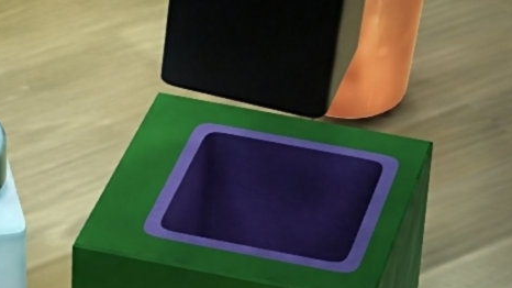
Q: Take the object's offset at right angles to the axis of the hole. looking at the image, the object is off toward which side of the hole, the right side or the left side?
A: the left side

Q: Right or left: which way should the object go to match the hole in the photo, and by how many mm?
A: Right, 4.5 mm

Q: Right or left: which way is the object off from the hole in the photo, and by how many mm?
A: Left, 4.5 mm

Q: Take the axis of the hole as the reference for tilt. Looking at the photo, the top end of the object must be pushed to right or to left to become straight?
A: left

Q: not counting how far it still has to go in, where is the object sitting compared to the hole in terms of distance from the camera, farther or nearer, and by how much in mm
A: farther, 7.2 mm

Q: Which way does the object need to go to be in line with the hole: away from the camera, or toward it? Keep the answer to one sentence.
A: It needs to go toward the camera.

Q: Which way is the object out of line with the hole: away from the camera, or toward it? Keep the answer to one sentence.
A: It is out of line away from the camera.
